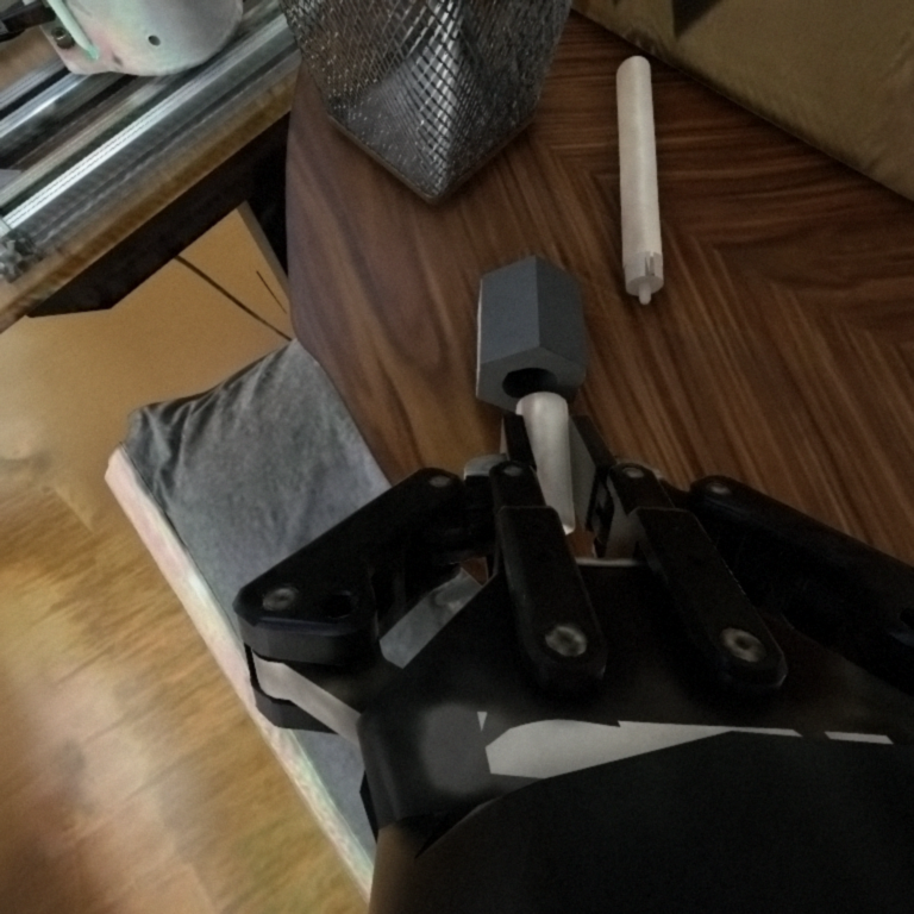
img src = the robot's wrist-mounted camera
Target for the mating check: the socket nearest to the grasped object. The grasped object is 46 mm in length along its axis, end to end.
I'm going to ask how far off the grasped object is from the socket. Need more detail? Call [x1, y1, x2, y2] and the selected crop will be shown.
[470, 330, 660, 520]
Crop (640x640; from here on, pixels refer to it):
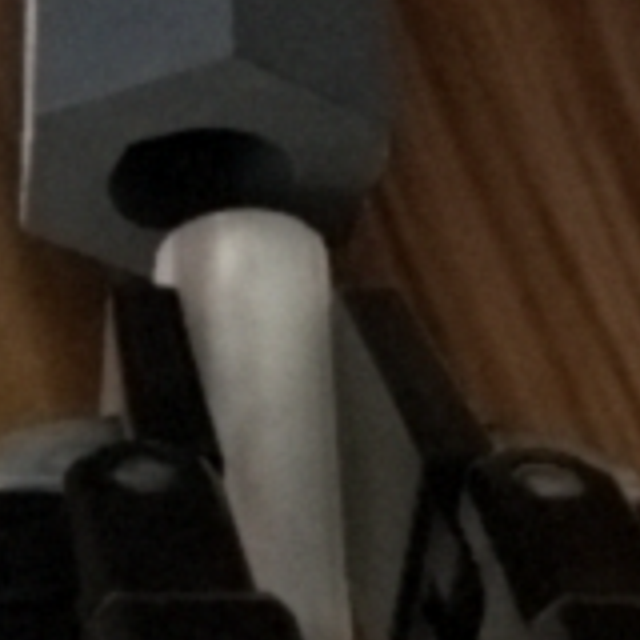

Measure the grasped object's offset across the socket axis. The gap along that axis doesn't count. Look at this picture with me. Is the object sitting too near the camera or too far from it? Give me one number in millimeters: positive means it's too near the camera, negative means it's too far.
-8.5 mm
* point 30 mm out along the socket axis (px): (209, 451)
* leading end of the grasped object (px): (237, 246)
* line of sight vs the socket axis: 55 degrees
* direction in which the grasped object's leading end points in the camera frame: [0.02, -0.92, 0.39]
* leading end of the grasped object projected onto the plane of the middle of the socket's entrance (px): (236, 229)

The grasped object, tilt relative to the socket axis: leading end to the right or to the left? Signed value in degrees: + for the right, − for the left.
0
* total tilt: 4 degrees
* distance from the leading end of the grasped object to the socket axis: 9.2 mm
